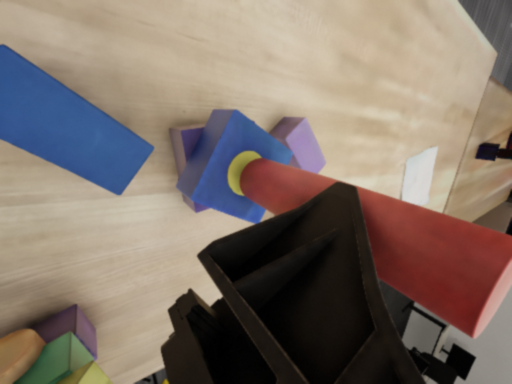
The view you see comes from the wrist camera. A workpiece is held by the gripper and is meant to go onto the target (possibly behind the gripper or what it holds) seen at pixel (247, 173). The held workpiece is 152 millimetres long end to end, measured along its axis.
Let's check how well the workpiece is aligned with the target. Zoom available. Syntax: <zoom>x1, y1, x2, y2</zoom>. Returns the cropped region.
<zoom>150, 20, 450, 320</zoom>
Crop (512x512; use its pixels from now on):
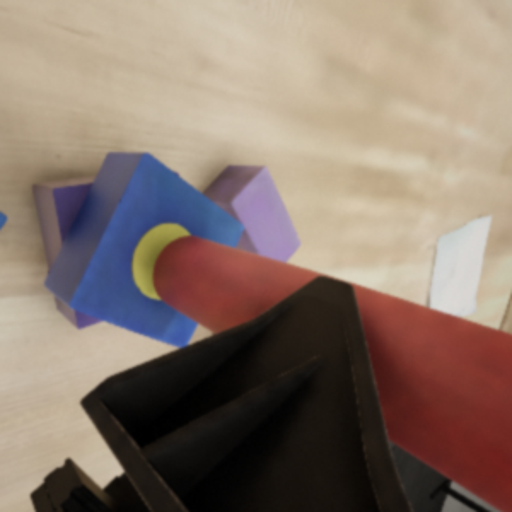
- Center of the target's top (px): (166, 262)
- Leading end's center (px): (185, 271)
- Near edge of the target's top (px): (135, 249)
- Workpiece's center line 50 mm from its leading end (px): (251, 302)
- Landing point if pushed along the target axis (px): (182, 270)
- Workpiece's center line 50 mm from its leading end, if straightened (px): (257, 301)

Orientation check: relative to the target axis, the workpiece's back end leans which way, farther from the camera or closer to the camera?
Closer

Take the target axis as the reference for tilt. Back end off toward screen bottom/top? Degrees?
Toward screen bottom, 1.6°

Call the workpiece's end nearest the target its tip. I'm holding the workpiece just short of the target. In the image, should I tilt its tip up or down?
Down

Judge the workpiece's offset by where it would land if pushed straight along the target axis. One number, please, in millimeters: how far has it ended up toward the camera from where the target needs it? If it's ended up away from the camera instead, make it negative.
-10.7 mm

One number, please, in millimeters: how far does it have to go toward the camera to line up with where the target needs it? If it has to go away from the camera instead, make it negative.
+10.7 mm
